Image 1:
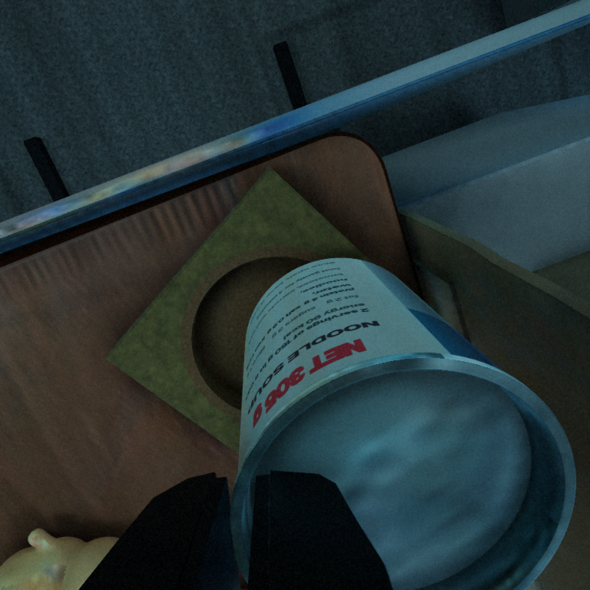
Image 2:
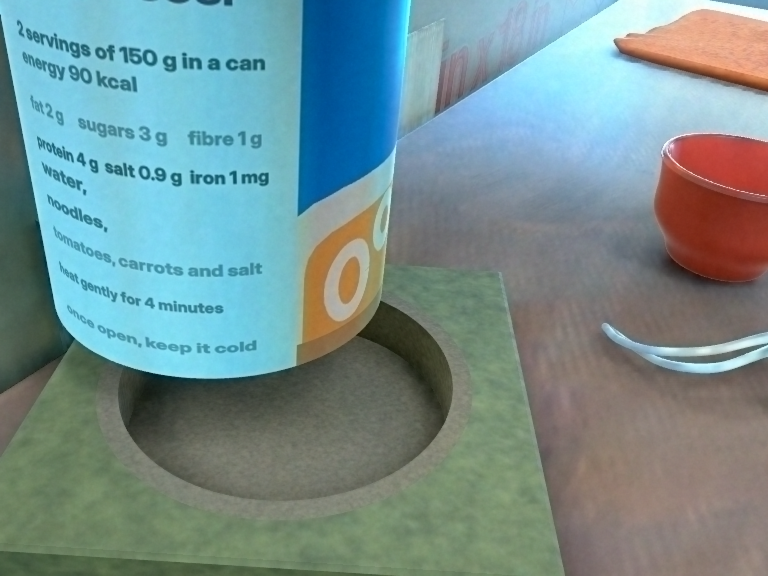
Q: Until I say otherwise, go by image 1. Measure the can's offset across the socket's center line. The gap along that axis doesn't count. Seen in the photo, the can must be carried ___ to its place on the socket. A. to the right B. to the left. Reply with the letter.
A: B
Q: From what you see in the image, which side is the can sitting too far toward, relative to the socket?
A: The right
